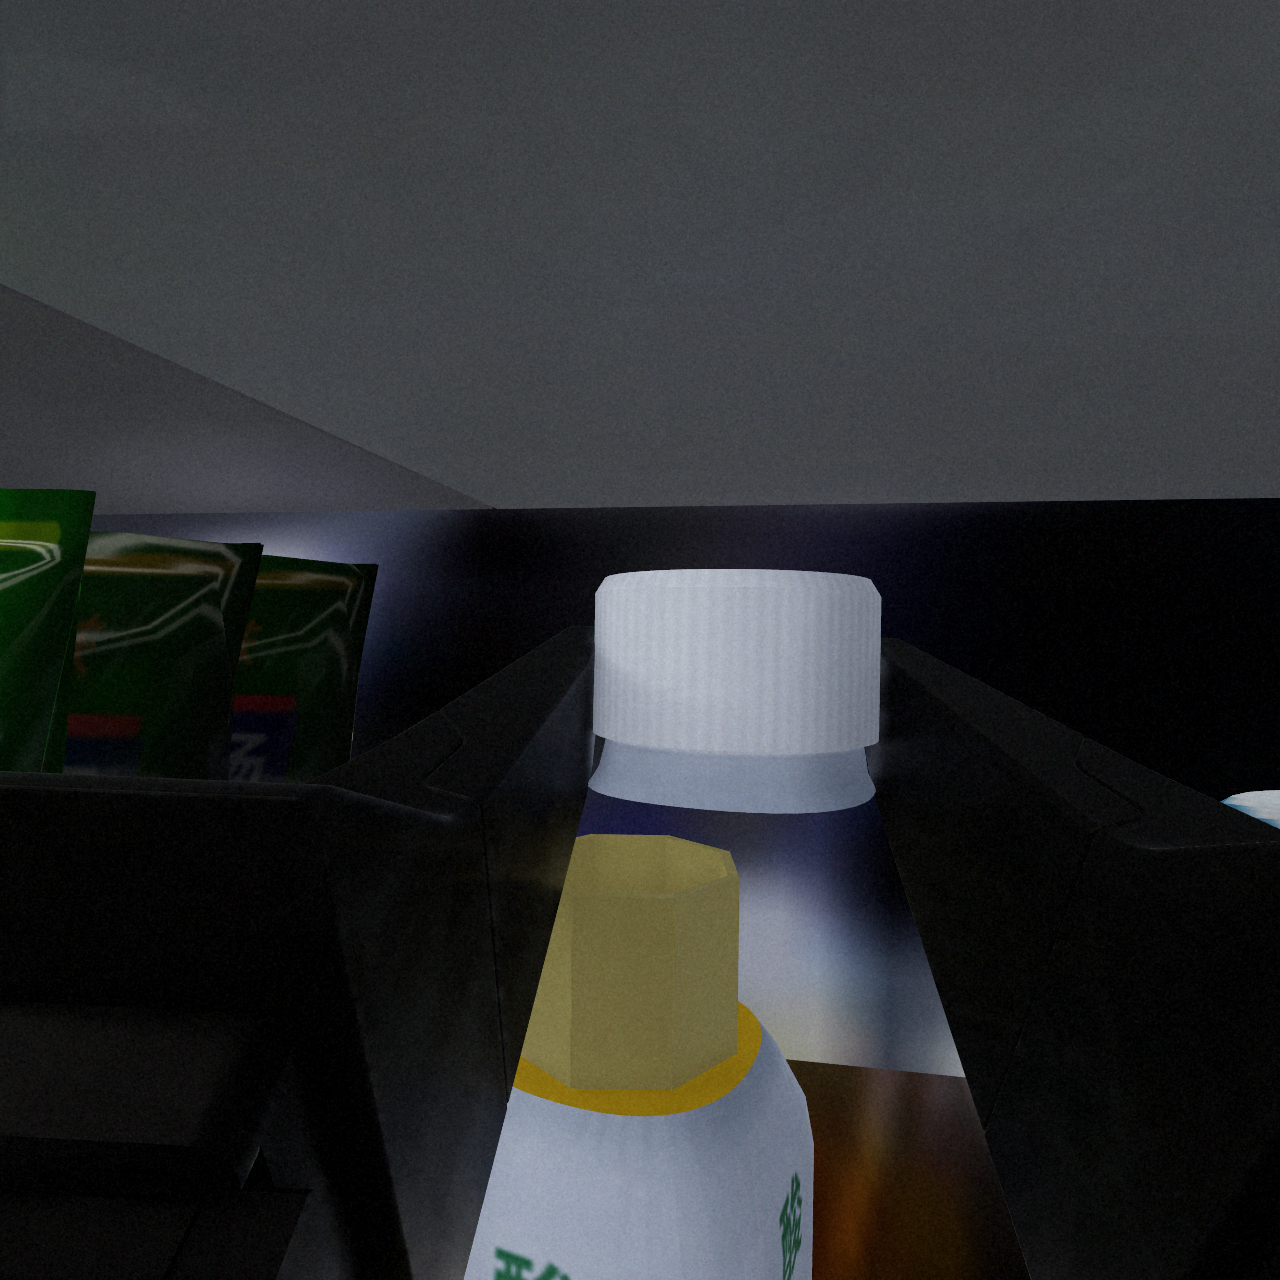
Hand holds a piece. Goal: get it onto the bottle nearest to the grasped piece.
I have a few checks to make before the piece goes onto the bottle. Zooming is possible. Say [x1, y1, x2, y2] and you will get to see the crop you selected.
[350, 370, 1030, 1050]
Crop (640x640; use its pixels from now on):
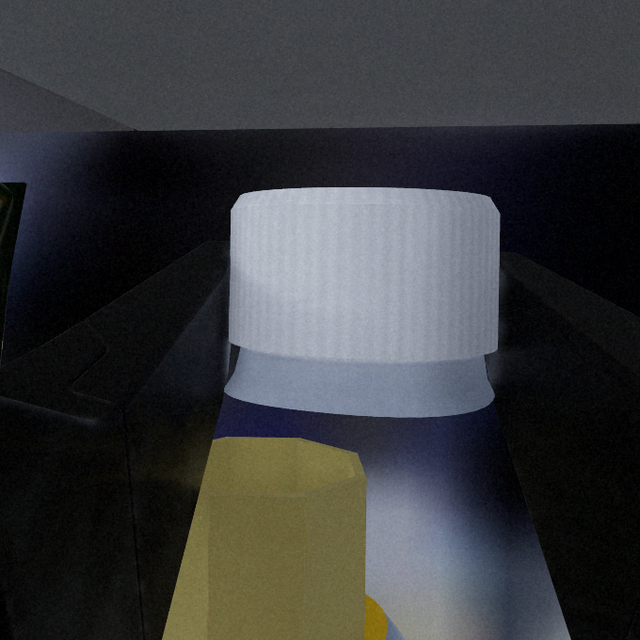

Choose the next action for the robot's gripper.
Move the piece 13.7 mm left and 2.9 mm to the far side. Then slide it straight on.

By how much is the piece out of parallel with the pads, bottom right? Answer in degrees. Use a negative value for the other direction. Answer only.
+1

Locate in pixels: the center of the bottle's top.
(261, 462)

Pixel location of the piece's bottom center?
(359, 388)

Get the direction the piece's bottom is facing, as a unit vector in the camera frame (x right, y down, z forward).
[-0.02, 1.00, 0.00]

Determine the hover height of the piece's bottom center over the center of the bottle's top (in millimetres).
11.7 mm

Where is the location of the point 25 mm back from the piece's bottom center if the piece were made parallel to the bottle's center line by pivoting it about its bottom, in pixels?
(361, 208)

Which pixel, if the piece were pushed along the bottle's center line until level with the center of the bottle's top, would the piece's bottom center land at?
(358, 471)
